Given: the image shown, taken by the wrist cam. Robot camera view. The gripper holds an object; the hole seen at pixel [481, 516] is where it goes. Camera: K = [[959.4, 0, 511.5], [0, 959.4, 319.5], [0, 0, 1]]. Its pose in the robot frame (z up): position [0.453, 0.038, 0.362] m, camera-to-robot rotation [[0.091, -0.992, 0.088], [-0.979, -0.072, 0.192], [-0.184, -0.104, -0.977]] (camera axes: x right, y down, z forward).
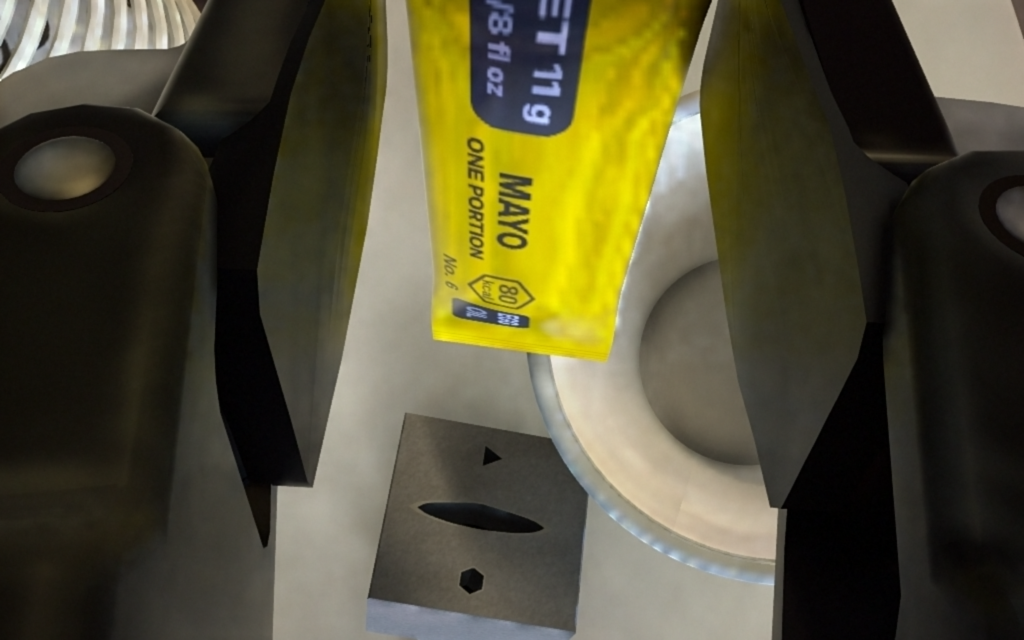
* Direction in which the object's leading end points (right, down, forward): [-0.03, 0.41, 0.91]
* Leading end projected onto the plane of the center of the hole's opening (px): (471, 495)
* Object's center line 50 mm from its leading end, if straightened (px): (580, 165)
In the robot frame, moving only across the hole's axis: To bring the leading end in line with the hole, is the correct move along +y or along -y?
-y
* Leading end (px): (519, 349)
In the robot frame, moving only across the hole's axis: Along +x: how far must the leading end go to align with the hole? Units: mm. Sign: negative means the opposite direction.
-5
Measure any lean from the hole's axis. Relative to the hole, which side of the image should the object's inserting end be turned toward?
Left
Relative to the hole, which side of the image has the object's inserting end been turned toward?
Right
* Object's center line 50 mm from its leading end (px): (536, 190)
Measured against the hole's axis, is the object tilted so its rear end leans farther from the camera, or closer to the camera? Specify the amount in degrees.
Closer, 6°
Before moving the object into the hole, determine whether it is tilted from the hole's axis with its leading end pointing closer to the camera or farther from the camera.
Farther
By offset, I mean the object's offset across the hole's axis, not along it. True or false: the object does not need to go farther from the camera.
True
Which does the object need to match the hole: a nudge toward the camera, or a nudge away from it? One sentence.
It needs a nudge toward the camera.
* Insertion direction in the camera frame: [-0.14, 0.48, 0.87]
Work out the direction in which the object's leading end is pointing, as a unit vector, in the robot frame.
[-0.33, 0.18, -0.93]
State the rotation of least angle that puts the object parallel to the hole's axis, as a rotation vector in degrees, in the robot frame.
[6, 5, -1]
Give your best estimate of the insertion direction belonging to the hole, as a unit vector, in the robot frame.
[-0.41, 0.27, -0.87]
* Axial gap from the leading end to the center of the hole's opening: 76 mm
